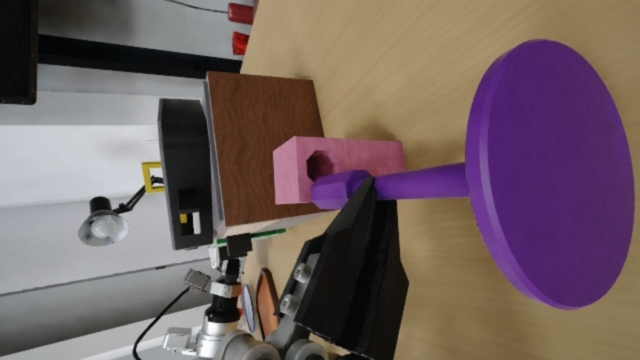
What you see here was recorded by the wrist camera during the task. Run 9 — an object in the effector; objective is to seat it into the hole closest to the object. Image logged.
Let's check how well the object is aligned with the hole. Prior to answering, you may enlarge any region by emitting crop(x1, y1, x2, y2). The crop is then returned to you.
crop(260, 110, 420, 270)
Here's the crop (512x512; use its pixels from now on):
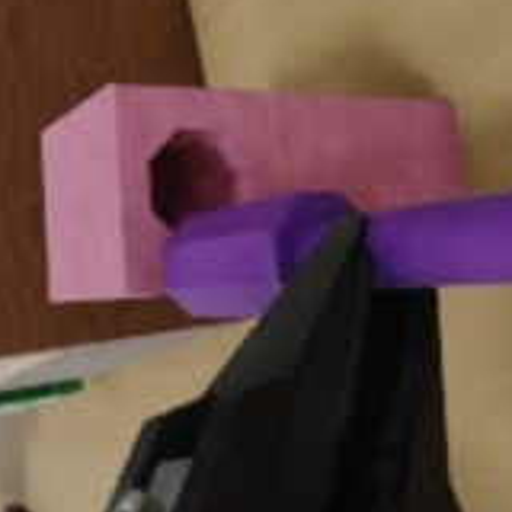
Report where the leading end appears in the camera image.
[206, 265]
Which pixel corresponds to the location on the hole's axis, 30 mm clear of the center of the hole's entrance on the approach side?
[288, 158]
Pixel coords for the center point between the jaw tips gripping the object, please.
[387, 230]
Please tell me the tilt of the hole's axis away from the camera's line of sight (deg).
28.0
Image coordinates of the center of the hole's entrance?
[202, 186]
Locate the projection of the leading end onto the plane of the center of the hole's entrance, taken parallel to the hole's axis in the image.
[199, 266]
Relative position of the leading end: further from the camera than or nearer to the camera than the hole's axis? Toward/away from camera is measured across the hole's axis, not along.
Nearer
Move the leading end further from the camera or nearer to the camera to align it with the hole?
Further
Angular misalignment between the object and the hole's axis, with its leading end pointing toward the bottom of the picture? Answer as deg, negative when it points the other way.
-1.0
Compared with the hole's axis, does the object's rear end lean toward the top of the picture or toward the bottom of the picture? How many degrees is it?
1.0° down
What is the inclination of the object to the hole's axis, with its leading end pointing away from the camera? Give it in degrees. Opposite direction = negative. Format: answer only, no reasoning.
1.9
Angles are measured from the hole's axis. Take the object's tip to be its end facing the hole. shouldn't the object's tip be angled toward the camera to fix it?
yes
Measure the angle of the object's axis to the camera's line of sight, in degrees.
25.2
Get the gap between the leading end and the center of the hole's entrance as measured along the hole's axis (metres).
0.0027
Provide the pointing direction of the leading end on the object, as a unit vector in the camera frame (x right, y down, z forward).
[-0.41, 0.08, 0.91]
